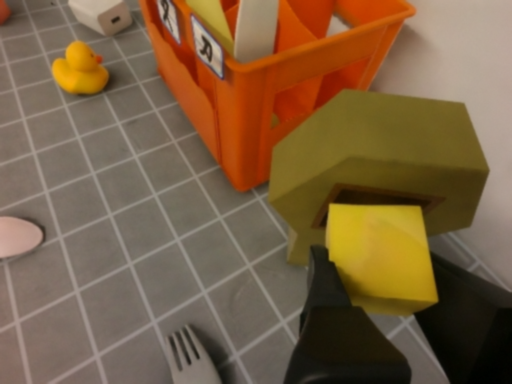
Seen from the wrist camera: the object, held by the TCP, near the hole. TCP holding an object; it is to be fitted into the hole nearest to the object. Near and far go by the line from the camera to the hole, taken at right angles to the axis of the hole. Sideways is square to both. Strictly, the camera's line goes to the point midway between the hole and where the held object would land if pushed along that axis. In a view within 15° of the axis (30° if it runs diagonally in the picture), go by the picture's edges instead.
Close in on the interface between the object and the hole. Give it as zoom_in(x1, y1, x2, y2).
zoom_in(270, 110, 490, 330)
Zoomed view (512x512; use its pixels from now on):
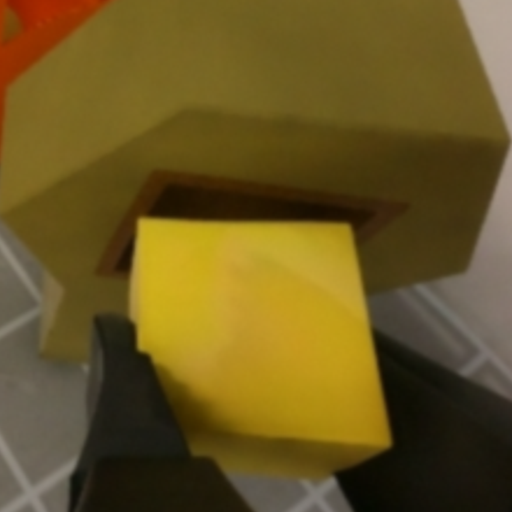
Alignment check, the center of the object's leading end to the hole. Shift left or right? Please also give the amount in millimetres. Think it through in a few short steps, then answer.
Leading end at [224, 262], hole at [230, 244]
Gap along the axis ≈ 7.6 mm
Pushed straight in, it lands at [221, 226]
Its miss has a component of 7.6 px left
Scale that way ≈ 5.34 px/mm
Offset = 7.6 / 5.34 = 1.4 mm
Final answer: 1.4 mm right
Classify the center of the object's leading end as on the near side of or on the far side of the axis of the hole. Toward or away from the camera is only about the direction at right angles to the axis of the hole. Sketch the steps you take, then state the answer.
Leading end at [224, 262], hole at [230, 244]
Gap along the axis ≈ 7.6 mm
Pushed straight in, it lands at [221, 226]
Its miss has a component of 18.7 px to the near side
Scale that way ≈ 2.21 px/mm
Offset = 18.7 / 2.21 = 8.5 mm
Final answer: Near side
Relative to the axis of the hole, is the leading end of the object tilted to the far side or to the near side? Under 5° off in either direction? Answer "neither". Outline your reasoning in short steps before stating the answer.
Leading end at [224, 262]
30 mm back along its center line: [241, 425]
If it were straight, that would be at [241, 426]
The difference has a component of 0.5 px to the near side
At about 1.26 px/mm, that's 0.5 / 1.26 = 0.4 mm
Its tail end leans asin(0.4 / 30) = 1° that way, so its leading end points to the far side
Final answer: neither
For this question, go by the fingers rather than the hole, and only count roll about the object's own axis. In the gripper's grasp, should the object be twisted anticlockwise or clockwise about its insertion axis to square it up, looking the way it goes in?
Clockwise
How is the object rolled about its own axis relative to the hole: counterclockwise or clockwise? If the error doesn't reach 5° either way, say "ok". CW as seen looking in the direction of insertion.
Counterclockwise
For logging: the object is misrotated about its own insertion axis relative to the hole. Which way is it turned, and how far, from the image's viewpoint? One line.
counterclockwise 12 degrees
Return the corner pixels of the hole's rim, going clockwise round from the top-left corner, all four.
[167, 183], [387, 209], [278, 291], [110, 271]
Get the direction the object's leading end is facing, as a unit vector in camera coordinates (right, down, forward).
[0.11, -0.86, 0.51]
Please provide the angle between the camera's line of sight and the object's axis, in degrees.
65
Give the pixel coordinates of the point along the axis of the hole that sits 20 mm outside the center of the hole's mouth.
[240, 339]
